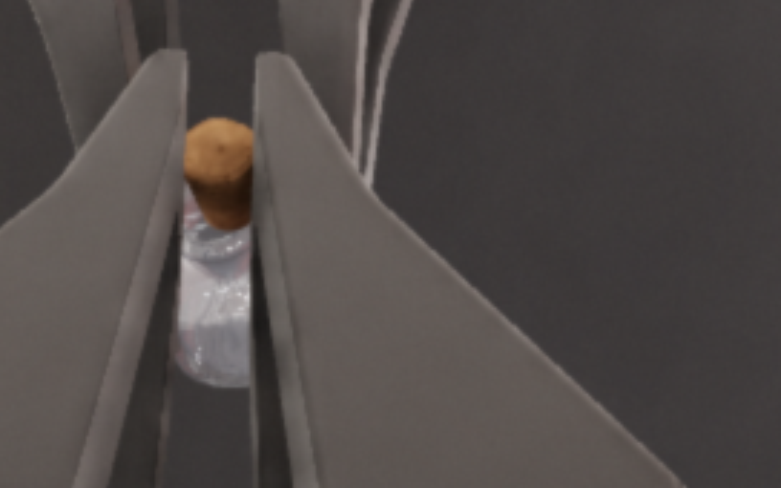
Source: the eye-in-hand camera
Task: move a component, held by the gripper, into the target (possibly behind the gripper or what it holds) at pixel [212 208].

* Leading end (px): [232, 212]
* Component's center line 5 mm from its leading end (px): [224, 180]
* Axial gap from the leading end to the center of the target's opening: 1.9 mm
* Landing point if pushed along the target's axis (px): [236, 224]
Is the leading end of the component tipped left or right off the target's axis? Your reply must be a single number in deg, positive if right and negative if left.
0
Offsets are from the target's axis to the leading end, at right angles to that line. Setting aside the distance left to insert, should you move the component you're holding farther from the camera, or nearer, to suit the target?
Farther
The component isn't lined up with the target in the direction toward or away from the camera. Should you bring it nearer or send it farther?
Farther
